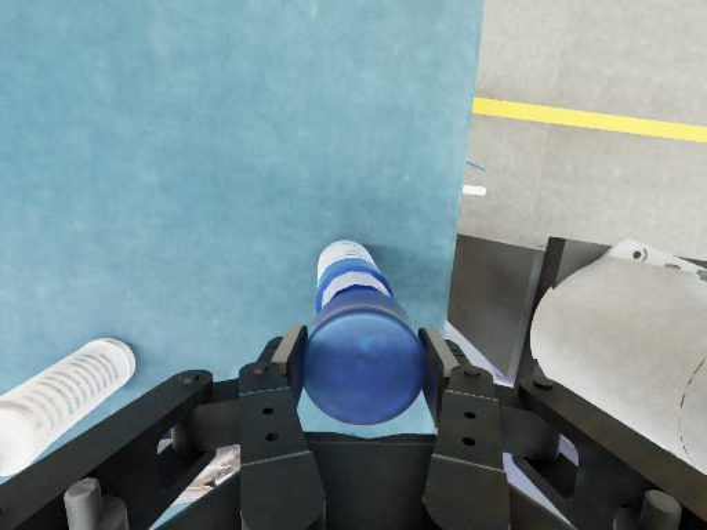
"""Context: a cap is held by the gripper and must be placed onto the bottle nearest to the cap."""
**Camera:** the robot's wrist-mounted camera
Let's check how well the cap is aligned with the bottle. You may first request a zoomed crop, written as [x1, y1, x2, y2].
[270, 230, 470, 430]
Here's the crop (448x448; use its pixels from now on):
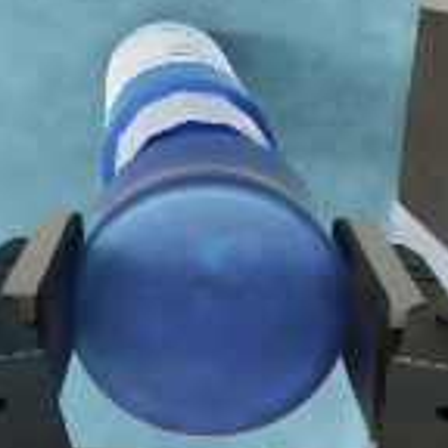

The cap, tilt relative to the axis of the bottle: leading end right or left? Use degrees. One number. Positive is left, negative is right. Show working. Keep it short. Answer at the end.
Leading end at (206, 239)
30 mm back along its center line: (208, 310)
If it were straight, that would be at (222, 301)
The difference has a component of 15.8 px left
At about 5.88 px/mm, that's 15.8 / 5.88 = 2.7 mm
Its rear end leans asin(2.7 / 30) = 5° that way, so its leading end points right
Answer: -5

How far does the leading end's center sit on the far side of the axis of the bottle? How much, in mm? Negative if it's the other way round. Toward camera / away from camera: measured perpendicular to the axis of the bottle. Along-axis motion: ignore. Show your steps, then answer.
Leading end at (206, 239), bottle at (199, 198)
Gap along the axis ≈ 17.3 mm
Pushed straight on, it lands at (199, 212)
Its miss has a component of 14.0 px away from the camera
Scale that way ≈ 4.21 px/mm
Offset = 14.0 / 4.21 = 3.3 mm
Answer: 3.3

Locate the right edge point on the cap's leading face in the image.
(317, 214)

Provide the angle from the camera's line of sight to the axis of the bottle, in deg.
18°

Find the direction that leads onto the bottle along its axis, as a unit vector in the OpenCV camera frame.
[-0.06, -0.16, 0.99]
